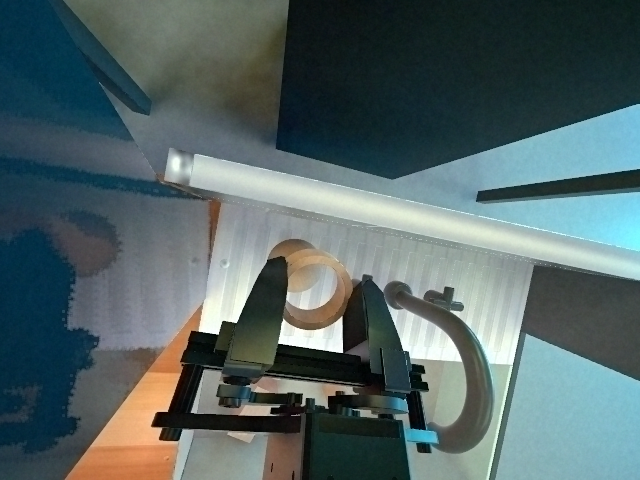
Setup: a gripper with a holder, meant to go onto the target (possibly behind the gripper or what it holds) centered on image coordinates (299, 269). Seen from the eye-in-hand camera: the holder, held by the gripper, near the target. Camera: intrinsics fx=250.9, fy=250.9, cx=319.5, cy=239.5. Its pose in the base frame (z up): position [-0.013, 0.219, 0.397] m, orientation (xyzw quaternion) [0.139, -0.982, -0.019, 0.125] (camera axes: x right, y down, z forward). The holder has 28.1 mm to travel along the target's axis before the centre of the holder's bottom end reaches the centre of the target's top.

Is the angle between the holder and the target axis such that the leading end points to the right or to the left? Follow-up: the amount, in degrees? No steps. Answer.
2° right
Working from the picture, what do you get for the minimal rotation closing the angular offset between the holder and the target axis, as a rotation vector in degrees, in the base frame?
[7, 0, 0]
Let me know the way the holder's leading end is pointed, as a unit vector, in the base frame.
[0.00, -0.12, -0.99]
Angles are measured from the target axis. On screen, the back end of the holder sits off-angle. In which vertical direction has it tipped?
Down
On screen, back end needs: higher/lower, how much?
Higher, 7°
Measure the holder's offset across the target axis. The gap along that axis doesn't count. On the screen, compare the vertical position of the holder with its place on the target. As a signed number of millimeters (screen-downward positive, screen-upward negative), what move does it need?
-2.6 mm
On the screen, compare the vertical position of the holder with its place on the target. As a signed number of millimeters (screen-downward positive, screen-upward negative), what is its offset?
+2.6 mm
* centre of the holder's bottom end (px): (310, 283)
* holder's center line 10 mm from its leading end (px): (313, 290)
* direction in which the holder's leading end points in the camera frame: [-0.20, -0.19, 0.96]
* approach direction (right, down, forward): [-0.24, -0.07, 0.97]
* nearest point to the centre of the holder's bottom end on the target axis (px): (307, 279)
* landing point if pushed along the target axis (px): (301, 273)
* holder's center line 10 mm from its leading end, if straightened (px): (313, 287)
